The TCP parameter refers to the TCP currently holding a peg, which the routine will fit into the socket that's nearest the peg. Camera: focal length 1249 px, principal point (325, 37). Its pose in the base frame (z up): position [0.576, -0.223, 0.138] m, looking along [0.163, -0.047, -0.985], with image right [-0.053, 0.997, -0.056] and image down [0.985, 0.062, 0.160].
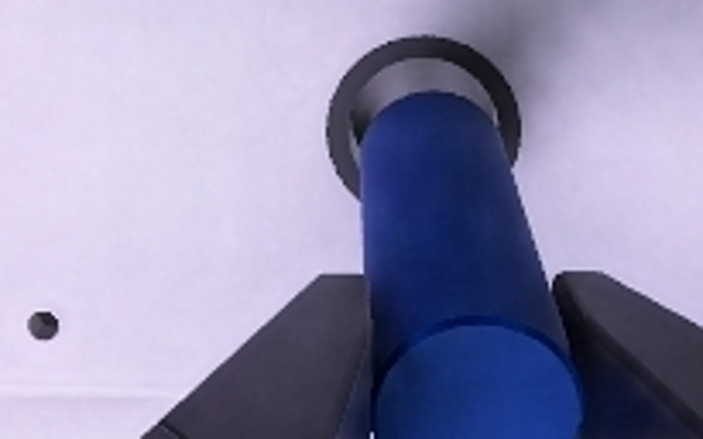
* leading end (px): (431, 157)
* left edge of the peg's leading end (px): (359, 157)
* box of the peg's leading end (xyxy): [359, 89, 502, 222]
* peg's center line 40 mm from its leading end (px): (465, 348)
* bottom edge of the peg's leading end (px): (429, 222)
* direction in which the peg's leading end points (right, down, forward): [0.01, -0.30, 0.95]
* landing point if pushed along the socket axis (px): (430, 148)
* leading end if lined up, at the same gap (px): (423, 139)
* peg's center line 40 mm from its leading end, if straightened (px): (444, 283)
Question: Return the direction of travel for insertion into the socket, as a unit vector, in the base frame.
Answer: [0.00, 0.00, -1.00]
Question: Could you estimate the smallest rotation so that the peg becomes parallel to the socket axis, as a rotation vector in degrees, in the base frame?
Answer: [3, -8, 0]
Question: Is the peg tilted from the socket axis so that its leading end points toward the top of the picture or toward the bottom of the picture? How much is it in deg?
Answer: up, 8 degrees
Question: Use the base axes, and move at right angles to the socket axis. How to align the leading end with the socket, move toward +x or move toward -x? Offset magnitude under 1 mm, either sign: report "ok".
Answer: -x
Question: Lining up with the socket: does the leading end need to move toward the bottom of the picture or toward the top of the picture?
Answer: up
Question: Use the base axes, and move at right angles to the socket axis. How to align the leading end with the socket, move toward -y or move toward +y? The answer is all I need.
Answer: -y
